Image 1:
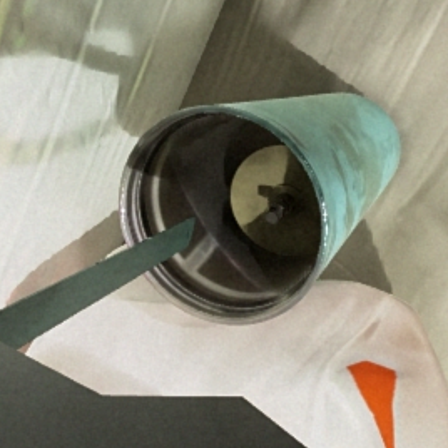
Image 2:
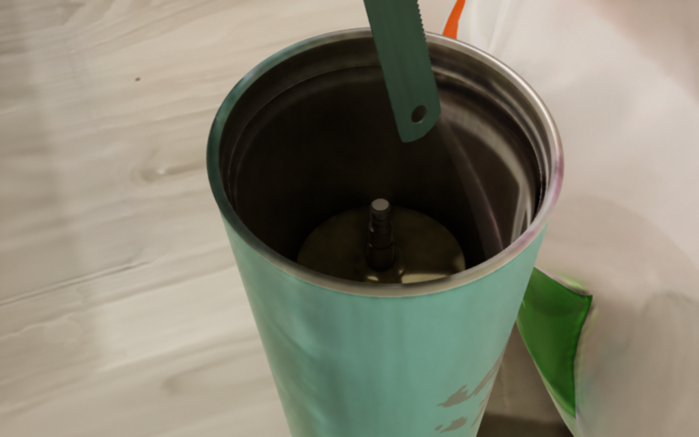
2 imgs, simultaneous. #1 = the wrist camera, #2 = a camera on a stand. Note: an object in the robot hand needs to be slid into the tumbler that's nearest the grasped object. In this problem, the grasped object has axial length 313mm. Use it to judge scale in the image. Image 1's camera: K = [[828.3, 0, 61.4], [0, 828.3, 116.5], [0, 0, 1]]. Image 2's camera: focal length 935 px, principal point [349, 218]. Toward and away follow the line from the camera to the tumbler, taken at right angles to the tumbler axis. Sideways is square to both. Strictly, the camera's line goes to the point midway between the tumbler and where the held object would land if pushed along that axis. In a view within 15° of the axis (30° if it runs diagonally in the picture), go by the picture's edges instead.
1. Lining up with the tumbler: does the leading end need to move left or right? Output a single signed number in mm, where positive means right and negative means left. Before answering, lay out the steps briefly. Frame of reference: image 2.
Leading end at [420, 136], tumbler at [384, 142]
Gap along the axis ≈ 4.9 mm
Pushed straight in, it lands at [419, 149]
Its miss has a component of 35.2 px right
Scale that way ≈ 3.86 px/mm
Offset = 35.2 / 3.86 = 9.1 mm
=> -9.1
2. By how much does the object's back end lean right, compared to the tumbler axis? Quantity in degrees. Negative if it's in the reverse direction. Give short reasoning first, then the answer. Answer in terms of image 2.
Leading end at [420, 136]
30 mm back along its center line: [398, 45]
If it were straight, that would be at [429, 47]
The difference has a component of 30.3 px left
At about 4.35 px/mm, that's 30.3 / 4.35 = 7.0 mm
Its back end leans asin(7.0 / 30) = 13° that way, so its leading end points right
=> -13
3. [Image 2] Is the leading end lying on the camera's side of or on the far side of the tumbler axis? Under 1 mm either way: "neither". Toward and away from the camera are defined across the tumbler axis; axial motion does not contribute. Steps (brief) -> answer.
Image 2: leading end at [420, 136], tumbler at [384, 142]
Image 1: leading end at [192, 228], tumbler at [215, 217]
Let g be the gap along the axis, d the offset away from image 2's camera, and s the offset to the right in image 2
s ≈ 9.1 mm
In image 2 it looks 1.9 mm out along the axis: 0.68 g + 0.73 d - 0.02 s = 1.9
In image 1 it looks -0.3 mm across the axis (down is positive): 0.99 d + 0.14 s = -0.3
Solving: g = 4.8 mm, d = -1.6 mm
=> Camera's side
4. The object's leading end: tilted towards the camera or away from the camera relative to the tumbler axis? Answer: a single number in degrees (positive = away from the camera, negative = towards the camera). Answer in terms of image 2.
-1
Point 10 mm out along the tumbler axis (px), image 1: [205, 222]
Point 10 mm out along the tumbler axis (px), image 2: [386, 115]
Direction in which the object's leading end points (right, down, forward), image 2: [0.23, 0.64, 0.74]
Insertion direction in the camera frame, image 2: [0.00, 0.62, 0.79]
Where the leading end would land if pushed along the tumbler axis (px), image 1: [197, 226]
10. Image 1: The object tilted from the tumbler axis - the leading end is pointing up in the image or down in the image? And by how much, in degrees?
0°
